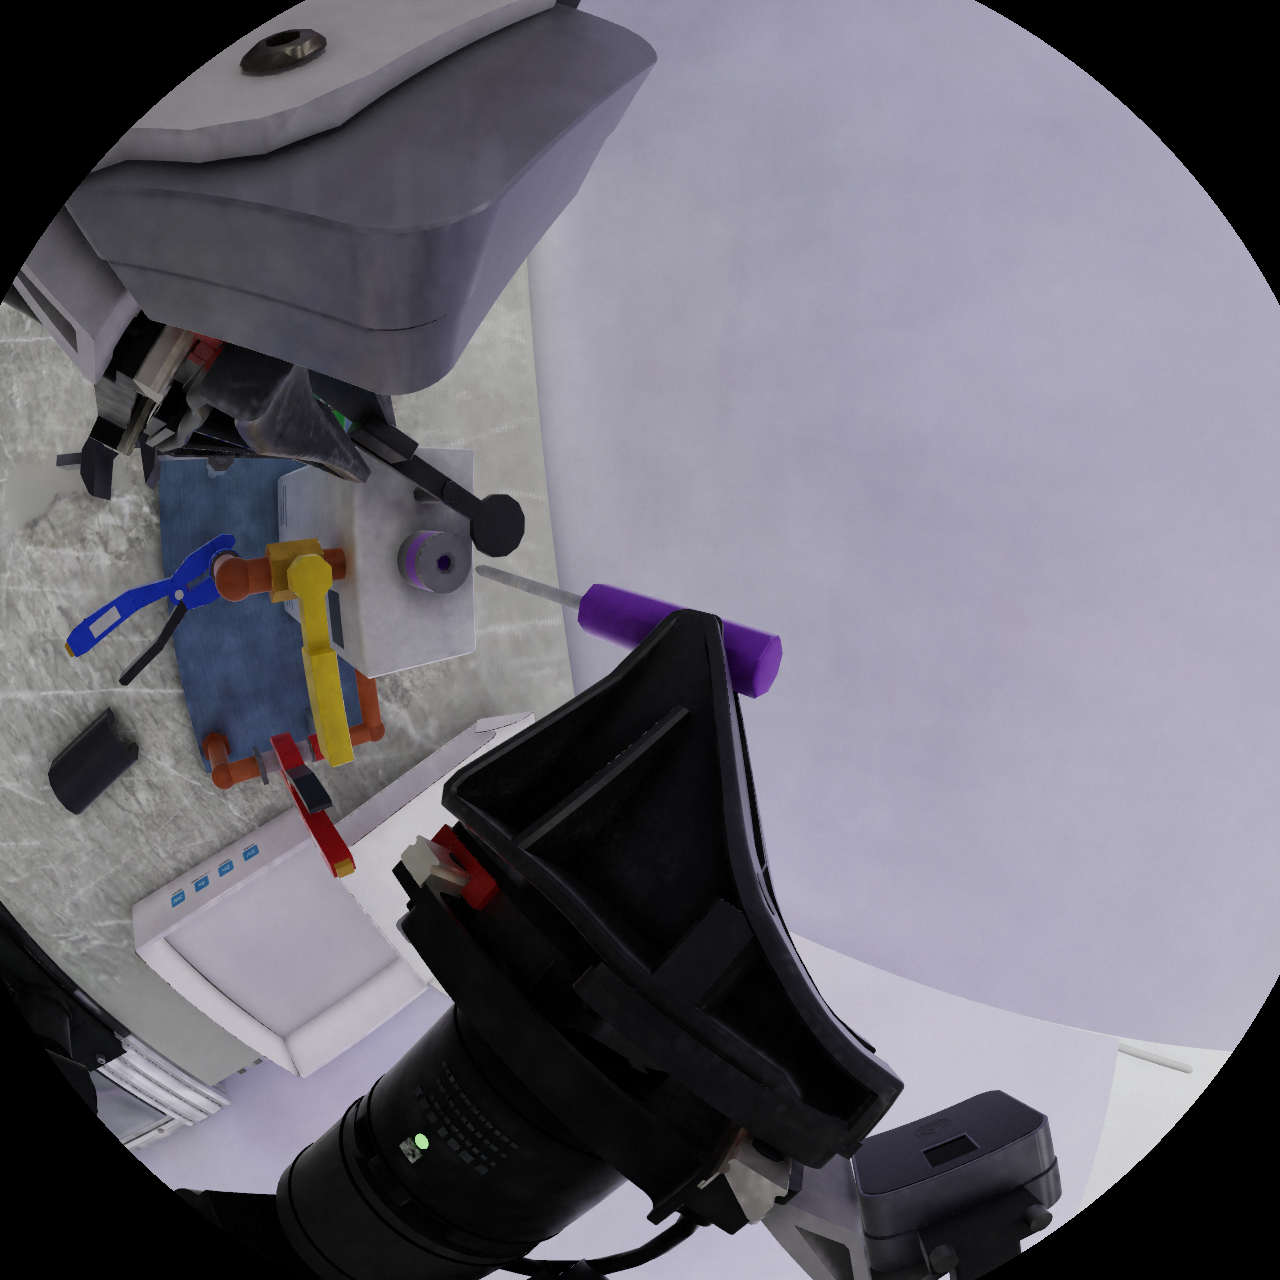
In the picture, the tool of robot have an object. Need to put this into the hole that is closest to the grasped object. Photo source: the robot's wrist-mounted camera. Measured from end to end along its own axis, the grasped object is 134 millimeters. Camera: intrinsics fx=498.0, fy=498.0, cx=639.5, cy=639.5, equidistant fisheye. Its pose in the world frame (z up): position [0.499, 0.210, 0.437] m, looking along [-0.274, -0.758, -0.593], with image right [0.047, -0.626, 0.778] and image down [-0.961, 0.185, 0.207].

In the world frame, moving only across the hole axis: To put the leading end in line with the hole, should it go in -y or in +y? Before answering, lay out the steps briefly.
Move down in the image ≈ 0.1 mm, along [-0.97, 0.25, 0.00]
Move away from the camera ≈ -5.8 mm, along [-0.25, -0.97, 0.00]
y: 0.1 × 0.25 + -5.8 × -0.97 = 5.7 mm
=> +y

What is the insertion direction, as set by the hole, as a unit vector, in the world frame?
[0.00, 0.00, -1.00]

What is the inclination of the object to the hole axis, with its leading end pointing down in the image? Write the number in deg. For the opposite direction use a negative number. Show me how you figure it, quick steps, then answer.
Leading end at [477, 568]
50 mm back along its center line: [554, 594]
If it were straight, that would be at [553, 583]
The difference has a component of 10.9 px down in the image
At about 2.79 px/mm, that's 10.9 / 2.79 = 3.9 mm
Its back end leans asin(3.9 / 50) = 4° that way, so its leading end points up in the image
=> -4

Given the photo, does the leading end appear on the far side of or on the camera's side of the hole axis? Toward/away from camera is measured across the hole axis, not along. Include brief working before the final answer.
Leading end at [477, 568], hole at [445, 563]
Gap along the axis ≈ 18.3 mm
Pushed straight in, it lands at [456, 564]
Its miss has a component of 10.6 px away from the camera
Scale that way ≈ 1.85 px/mm
Offset = 10.6 / 1.85 = 5.7 mm
=> Far side

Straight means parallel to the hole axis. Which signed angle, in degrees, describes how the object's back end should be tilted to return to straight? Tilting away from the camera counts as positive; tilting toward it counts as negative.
-2°

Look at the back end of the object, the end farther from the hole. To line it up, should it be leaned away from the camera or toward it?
Toward it

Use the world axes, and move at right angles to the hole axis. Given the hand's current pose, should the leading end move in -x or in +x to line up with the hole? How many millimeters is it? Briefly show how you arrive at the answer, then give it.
Move down in the image ≈ 0.1 mm, along [-0.97, 0.25, 0.00]
Move away from the camera ≈ -5.8 mm, along [-0.25, -0.97, 0.00]
x: 0.1 × -0.97 + -5.8 × -0.25 = 1.4 mm
=> +x, 1.4 mm

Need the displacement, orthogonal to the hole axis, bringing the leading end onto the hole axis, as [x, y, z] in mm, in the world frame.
[1.3, 5.6, 0.0]

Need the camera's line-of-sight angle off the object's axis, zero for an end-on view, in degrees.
36°

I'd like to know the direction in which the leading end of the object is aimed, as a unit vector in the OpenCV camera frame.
[-0.78, -0.28, 0.56]
